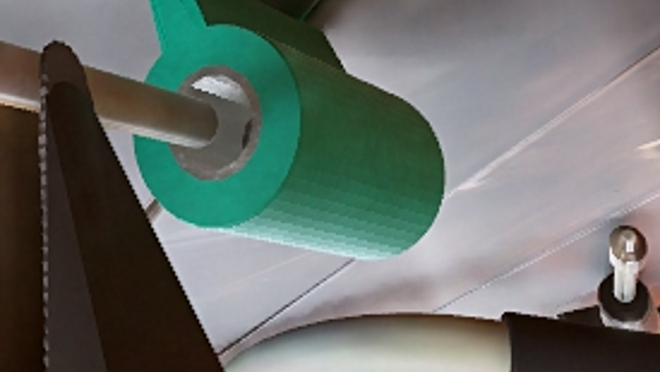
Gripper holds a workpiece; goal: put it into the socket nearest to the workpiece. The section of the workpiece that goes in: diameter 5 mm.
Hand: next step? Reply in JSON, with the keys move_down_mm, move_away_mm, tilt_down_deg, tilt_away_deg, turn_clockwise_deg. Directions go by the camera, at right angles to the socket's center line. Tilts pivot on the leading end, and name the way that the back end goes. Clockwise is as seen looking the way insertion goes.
{"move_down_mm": -0.6, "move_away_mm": 0.0, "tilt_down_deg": -1, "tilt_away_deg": 1, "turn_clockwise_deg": 0}
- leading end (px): (200, 124)
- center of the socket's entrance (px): (212, 122)
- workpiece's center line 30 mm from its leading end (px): (24, 78)
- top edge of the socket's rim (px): (225, 76)
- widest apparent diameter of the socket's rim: 94 px
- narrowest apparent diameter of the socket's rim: 77 px
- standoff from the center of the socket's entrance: 2 mm
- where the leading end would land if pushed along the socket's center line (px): (211, 127)
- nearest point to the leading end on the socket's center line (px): (201, 118)
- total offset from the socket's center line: 1 mm
